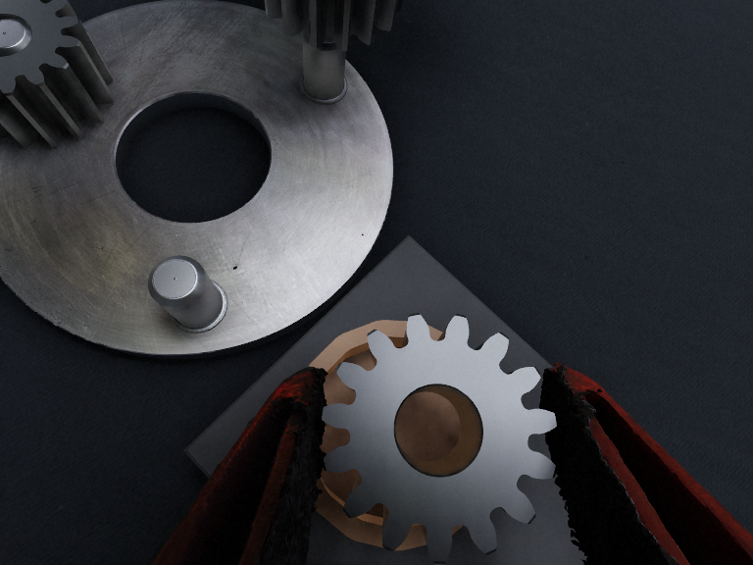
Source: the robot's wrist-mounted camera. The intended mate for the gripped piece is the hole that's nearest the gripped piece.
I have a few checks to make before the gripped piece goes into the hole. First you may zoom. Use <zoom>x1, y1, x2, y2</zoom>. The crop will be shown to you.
<zoom>250, 215, 600, 565</zoom>
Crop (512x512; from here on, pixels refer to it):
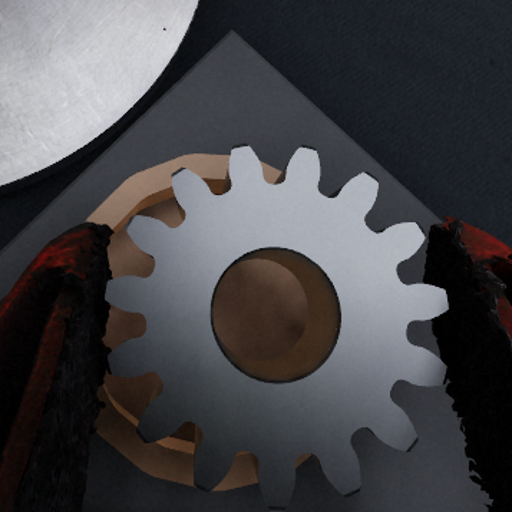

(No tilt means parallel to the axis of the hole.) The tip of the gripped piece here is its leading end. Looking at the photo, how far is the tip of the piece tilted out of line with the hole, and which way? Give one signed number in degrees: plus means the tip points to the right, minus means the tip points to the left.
8.2°

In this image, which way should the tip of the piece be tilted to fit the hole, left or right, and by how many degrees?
Left, 8.2 degrees

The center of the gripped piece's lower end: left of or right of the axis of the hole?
right

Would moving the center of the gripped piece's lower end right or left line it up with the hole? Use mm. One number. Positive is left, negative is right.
+3.5

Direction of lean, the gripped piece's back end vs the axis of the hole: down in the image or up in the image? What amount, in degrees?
down, 2.6°

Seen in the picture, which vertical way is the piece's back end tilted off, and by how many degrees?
Down, 2.6°
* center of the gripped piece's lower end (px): (258,308)
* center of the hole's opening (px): (219,309)
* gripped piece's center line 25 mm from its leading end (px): (275,313)
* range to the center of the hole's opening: 12.8 cm
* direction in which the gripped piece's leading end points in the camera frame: [0.02, 0.27, 0.96]

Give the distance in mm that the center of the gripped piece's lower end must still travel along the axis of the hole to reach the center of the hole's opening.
Can't tell exactly when looking along the axis: roughly 11 to 25 mm. A side view would settle it.
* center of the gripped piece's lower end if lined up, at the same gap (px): (236,307)
